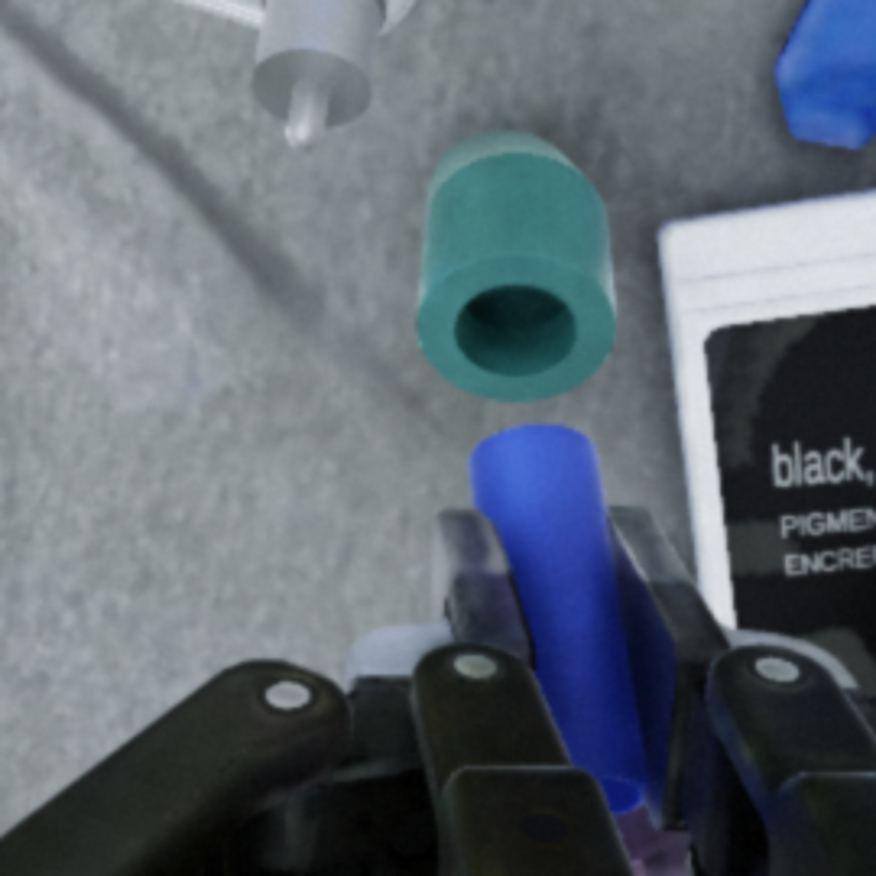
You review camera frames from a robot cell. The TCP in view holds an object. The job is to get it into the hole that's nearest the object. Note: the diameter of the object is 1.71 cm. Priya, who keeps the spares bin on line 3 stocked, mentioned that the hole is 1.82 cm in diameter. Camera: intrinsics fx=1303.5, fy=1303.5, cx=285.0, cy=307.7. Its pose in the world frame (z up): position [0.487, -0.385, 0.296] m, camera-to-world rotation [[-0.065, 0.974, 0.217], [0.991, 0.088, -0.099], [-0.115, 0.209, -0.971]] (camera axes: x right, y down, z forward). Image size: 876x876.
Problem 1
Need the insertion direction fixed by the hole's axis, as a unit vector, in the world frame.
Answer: [-0.47, 0.00, -0.88]
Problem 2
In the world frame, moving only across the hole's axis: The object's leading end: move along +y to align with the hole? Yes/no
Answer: No
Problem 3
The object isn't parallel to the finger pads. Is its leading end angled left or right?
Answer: Left
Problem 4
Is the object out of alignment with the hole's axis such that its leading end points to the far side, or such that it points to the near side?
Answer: Near side
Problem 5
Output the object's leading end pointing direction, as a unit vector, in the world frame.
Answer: [-0.62, -0.14, -0.78]
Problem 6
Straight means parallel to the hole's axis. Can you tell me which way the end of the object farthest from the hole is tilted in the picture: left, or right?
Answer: Right
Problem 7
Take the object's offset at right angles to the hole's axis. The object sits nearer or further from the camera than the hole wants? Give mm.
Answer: Nearer, 1.9 mm.
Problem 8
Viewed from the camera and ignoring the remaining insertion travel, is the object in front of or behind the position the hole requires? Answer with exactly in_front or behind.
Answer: in_front
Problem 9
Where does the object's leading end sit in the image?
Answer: [531, 458]
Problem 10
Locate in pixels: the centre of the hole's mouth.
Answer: [515, 332]
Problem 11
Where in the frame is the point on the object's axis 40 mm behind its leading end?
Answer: [576, 755]
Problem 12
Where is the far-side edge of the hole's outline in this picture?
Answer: [515, 376]
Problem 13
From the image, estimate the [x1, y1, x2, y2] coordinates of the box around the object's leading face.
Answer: [467, 422, 596, 492]
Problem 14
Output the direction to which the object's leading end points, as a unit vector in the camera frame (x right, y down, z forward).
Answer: [-0.01, -0.77, 0.63]
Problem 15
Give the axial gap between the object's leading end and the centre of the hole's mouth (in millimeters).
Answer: 28.1 mm
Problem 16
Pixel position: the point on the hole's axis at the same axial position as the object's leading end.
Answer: [515, 468]
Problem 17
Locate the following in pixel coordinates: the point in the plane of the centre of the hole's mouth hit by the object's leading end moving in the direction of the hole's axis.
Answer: [530, 322]
